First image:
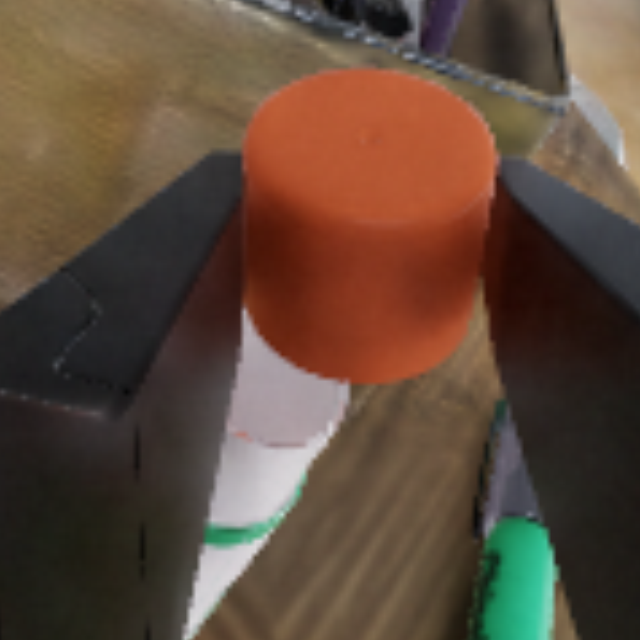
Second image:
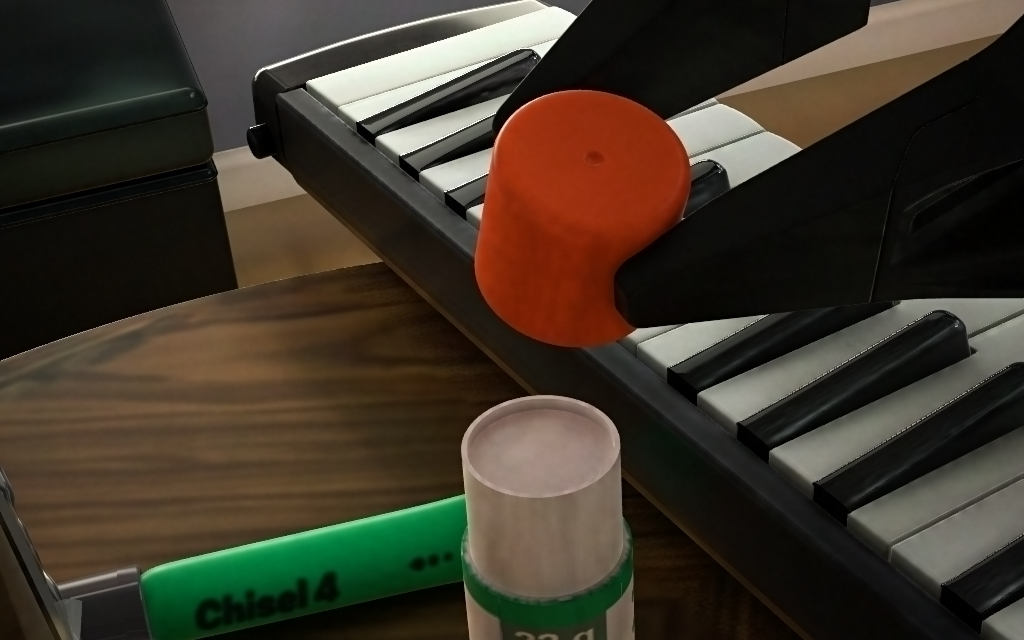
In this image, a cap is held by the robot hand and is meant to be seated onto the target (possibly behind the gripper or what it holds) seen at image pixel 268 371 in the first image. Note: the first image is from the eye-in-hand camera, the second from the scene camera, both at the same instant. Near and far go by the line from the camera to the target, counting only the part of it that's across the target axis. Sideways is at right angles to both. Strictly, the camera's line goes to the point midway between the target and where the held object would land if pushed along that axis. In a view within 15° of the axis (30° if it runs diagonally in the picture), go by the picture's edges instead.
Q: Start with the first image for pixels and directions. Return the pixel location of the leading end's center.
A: (357, 292)

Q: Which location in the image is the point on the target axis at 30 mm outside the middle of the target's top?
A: (358, 228)

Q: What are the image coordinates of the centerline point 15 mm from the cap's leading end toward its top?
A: (365, 196)

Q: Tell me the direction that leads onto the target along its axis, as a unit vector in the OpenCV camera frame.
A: [-0.35, 0.72, 0.60]

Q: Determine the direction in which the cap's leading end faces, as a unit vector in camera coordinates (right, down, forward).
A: [0.00, 0.79, 0.62]

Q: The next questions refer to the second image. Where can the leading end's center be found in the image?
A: (568, 271)

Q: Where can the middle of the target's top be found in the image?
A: (540, 444)

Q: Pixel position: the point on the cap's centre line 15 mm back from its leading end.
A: (584, 200)

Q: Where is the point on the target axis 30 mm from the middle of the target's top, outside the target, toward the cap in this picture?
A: (530, 271)

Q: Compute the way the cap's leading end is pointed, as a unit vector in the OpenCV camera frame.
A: [-0.11, 0.59, 0.80]

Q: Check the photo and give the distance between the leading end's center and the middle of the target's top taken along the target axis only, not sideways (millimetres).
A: 26.7 mm

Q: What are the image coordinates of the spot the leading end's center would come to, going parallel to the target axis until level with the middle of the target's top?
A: (575, 422)

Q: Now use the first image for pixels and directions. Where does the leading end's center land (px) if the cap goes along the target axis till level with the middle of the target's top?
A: (275, 416)

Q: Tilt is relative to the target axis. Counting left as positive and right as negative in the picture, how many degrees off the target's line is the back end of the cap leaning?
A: 19°

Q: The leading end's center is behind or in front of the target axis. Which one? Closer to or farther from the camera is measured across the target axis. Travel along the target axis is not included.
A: in front
